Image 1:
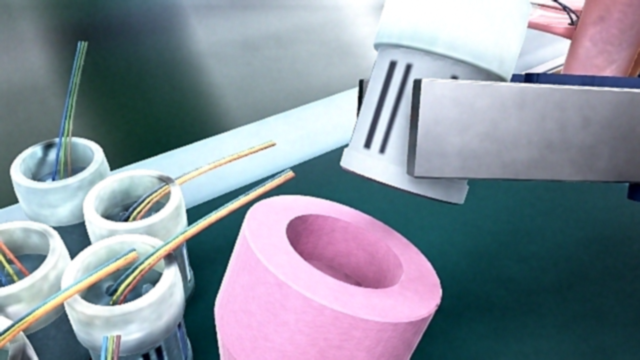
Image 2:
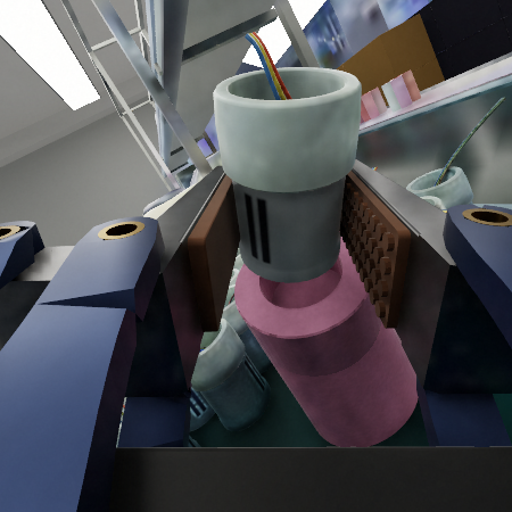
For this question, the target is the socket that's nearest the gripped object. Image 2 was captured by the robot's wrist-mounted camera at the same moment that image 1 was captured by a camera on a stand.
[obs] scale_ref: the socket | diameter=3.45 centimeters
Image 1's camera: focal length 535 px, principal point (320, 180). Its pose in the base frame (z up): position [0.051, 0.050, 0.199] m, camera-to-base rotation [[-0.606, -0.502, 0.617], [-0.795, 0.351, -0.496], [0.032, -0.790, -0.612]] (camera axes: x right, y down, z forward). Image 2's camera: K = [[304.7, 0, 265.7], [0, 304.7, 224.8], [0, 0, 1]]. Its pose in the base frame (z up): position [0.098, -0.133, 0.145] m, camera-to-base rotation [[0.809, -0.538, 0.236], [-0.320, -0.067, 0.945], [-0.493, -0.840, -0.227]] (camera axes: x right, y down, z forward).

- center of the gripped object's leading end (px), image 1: (400, 184)
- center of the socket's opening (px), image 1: (345, 248)
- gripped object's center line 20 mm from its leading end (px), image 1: (423, 112)
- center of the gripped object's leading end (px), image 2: (289, 246)
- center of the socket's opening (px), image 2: (299, 272)
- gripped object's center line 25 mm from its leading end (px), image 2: (287, 182)
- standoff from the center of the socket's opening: 21.7 mm
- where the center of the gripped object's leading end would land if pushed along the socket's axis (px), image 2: (304, 286)
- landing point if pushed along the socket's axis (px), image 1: (369, 251)

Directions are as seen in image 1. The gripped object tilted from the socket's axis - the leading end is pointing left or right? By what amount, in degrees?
6.6° right

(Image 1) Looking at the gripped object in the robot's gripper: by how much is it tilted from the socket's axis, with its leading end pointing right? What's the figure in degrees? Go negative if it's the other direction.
+6.6

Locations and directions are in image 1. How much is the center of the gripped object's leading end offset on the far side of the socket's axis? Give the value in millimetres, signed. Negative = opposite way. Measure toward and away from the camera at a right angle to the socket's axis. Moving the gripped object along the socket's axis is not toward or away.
+4.5

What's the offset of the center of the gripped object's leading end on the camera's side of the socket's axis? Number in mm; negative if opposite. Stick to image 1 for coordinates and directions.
-4.5

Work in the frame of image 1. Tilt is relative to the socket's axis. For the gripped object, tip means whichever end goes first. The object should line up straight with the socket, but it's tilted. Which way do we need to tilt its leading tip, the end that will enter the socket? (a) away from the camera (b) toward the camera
a

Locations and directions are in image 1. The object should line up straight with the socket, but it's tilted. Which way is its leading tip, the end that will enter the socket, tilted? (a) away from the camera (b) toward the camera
b
